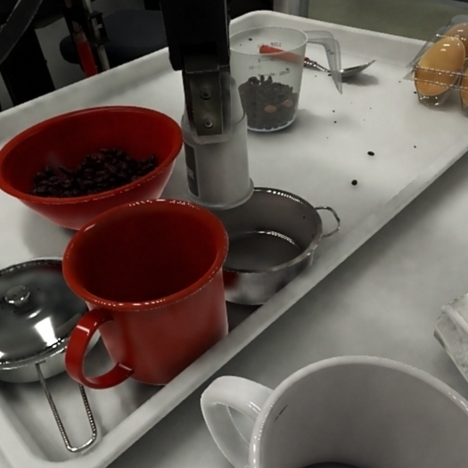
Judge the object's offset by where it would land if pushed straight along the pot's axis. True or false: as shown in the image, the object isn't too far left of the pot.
False

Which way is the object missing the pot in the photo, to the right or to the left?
It's missing it to the left.

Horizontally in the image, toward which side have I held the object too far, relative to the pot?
The left.

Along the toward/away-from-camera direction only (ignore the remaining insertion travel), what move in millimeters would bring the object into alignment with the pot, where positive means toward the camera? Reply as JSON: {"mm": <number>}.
{"mm": 3.8}

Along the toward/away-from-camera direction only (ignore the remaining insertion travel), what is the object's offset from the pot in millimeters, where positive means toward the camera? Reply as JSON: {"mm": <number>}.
{"mm": -3.8}
